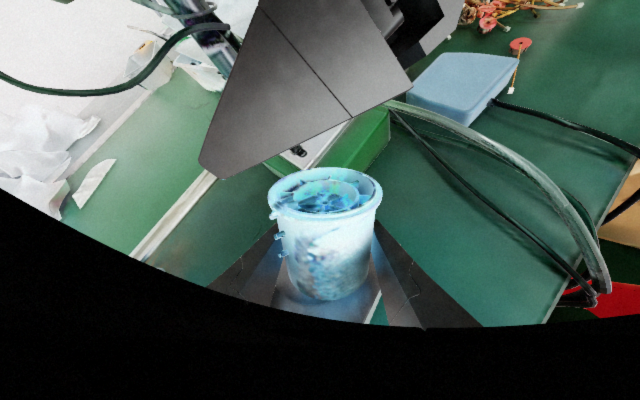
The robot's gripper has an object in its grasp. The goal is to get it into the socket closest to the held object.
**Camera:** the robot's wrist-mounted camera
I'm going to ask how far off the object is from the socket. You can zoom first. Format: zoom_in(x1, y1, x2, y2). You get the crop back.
zoom_in(200, 170, 410, 380)
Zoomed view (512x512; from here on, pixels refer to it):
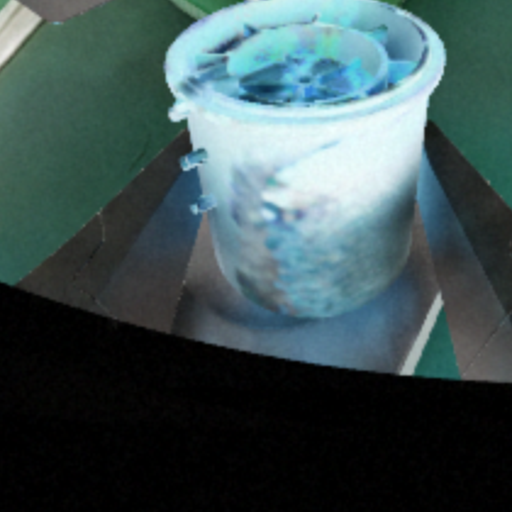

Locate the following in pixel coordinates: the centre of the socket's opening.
[274, 221]

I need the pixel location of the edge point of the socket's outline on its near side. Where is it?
[274, 330]

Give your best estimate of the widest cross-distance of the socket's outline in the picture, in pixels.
205 px

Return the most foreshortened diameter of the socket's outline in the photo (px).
185 px

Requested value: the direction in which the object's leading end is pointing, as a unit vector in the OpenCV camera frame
[0.05, 0.86, 0.52]

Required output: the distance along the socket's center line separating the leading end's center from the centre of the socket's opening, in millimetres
5 mm

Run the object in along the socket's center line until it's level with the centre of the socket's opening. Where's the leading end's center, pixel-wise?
[311, 236]

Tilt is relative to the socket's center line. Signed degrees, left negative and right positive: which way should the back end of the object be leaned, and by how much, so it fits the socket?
+2°

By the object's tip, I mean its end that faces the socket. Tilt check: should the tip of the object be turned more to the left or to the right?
left

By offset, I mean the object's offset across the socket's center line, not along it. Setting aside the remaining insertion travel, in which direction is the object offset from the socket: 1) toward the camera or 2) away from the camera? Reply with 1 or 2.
1

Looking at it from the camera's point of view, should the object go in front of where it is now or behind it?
behind

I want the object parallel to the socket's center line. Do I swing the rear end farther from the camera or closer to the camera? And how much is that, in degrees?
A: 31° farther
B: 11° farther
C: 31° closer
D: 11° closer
D

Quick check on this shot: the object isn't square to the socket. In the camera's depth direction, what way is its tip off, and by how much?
Toward the camera, 11°

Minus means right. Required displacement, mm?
10 mm

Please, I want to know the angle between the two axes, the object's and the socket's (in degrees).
11°
